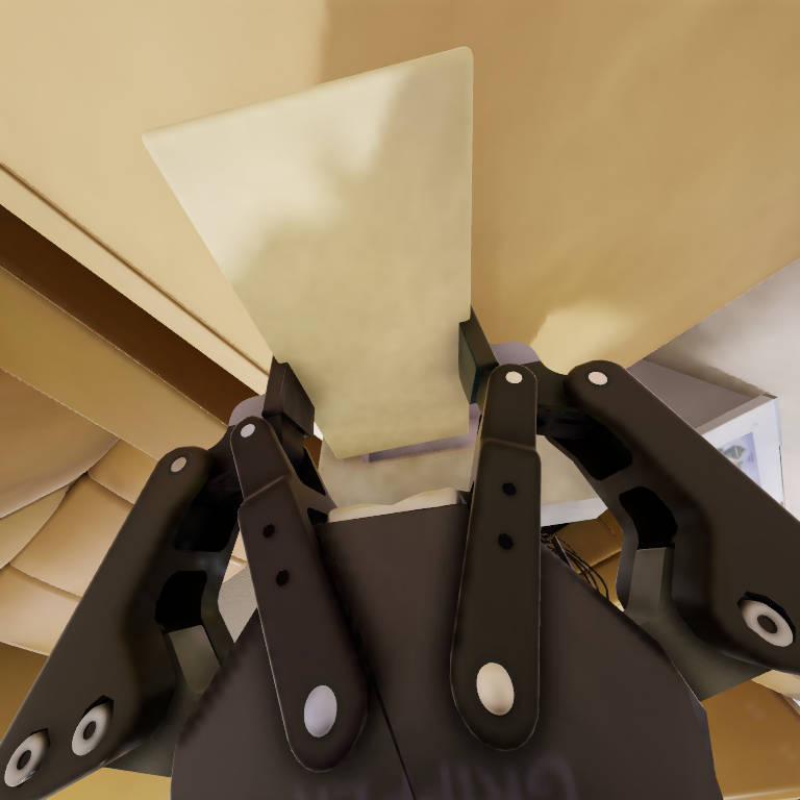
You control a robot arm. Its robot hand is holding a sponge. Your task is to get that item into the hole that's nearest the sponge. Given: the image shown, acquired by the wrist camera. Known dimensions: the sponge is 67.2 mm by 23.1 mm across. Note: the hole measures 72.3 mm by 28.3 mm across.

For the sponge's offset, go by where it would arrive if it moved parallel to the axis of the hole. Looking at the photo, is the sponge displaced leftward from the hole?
Yes
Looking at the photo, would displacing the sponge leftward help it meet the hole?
No
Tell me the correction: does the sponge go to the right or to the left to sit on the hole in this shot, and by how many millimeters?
To the right, 15.1 millimeters
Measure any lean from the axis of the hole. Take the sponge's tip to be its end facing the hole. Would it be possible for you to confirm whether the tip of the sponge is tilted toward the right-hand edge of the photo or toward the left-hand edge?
It is tilted toward the right-hand edge.
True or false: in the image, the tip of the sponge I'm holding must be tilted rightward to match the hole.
False
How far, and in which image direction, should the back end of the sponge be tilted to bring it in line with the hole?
2° to the right
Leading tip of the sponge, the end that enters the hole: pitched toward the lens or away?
Toward the lens
